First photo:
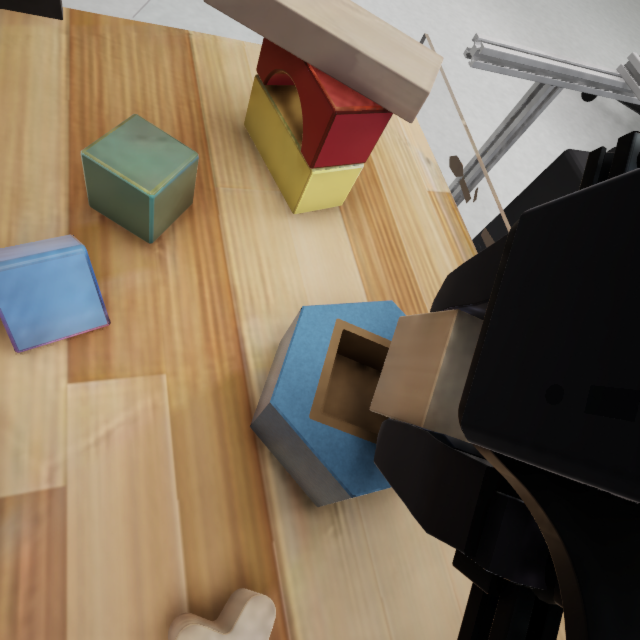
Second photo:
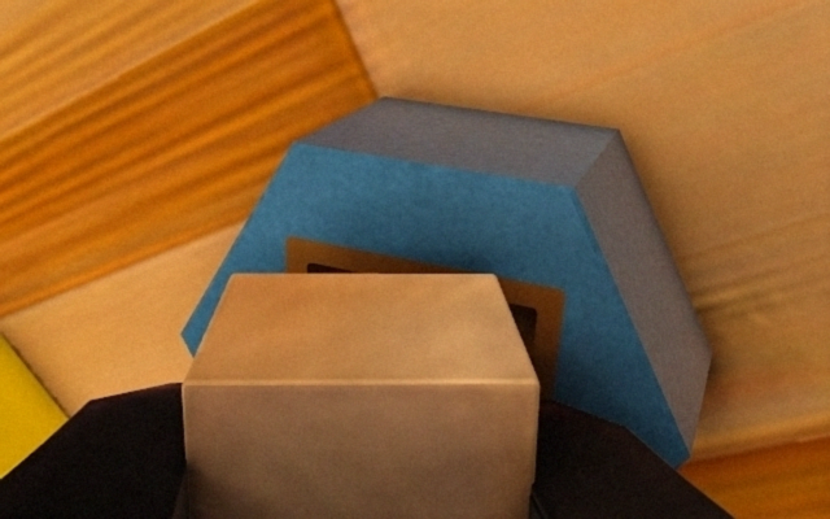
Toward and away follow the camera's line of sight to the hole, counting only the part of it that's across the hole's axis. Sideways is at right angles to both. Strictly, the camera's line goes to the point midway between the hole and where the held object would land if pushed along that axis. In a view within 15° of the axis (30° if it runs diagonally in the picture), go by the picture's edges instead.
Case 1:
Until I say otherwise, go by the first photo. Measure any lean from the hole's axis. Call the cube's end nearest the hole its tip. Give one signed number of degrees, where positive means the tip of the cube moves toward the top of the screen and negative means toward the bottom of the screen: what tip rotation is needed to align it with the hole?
-19.0
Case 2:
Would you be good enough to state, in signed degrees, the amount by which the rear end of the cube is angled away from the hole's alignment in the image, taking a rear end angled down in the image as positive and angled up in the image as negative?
+19.0°
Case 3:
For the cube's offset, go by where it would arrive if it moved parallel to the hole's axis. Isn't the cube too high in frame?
No
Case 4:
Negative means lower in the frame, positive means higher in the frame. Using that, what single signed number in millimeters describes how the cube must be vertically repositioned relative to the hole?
+6.9 mm
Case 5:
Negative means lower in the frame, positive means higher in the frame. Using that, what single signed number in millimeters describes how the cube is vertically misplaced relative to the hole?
-6.9 mm
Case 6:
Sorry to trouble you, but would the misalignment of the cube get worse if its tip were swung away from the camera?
Yes
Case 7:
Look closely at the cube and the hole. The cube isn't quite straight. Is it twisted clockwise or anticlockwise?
anticlockwise
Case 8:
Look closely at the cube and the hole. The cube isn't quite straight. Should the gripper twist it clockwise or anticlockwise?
clockwise
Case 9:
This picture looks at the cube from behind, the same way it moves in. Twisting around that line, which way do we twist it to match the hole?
Clockwise.
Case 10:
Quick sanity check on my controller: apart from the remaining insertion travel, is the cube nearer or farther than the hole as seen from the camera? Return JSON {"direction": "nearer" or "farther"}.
{"direction": "farther"}
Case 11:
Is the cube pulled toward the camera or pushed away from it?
pushed
